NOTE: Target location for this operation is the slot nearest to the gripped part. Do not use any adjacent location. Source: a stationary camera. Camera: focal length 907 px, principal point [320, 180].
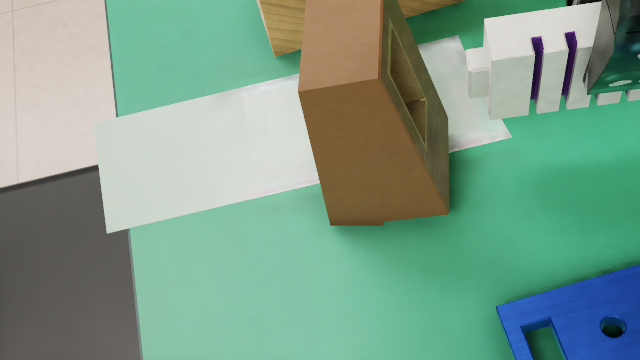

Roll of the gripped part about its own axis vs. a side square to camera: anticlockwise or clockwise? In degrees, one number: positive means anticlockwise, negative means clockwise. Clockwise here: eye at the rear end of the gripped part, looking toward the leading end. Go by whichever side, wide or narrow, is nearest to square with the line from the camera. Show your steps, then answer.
Across its leading end, its midline runs from [464, 63] to [468, 86]
Square to the camera, that would run from [465, 60] to [468, 88]
So it's rolled about 32° clockwise
=> -32

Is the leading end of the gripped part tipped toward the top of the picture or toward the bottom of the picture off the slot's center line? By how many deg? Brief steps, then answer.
Leading end at [466, 74]
30 mm back along its center line: [570, 59]
If it were straight, that would be at [572, 57]
The difference has a component of 2.1 px toward the bottom of the picture
At about 3.52 px/mm, that's 2.1 / 3.52 = 0.6 mm
Its rear end leans asin(0.6 / 30) = 1° that way, so its leading end points toward the top of the picture
=> up, 1°

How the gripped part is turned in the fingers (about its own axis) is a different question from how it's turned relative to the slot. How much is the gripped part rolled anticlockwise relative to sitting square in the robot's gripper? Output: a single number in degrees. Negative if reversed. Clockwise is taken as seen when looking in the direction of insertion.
8

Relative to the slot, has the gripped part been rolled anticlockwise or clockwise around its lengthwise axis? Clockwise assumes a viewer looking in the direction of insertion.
anticlockwise

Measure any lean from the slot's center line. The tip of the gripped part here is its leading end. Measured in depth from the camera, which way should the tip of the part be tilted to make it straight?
Away from the camera

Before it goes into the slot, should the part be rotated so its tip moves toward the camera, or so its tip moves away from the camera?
It should be rotated so its tip moves away from the camera.

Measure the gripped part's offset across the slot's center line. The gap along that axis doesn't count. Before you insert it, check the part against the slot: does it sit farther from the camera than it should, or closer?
Farther

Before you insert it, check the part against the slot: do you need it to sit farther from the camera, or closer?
Closer

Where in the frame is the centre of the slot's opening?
[409, 87]

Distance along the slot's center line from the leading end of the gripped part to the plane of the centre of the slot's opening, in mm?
15.1 mm

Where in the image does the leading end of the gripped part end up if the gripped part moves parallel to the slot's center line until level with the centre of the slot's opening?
[416, 82]

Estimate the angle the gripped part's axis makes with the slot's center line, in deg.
13°

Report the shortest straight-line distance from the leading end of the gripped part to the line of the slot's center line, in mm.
11.4 mm
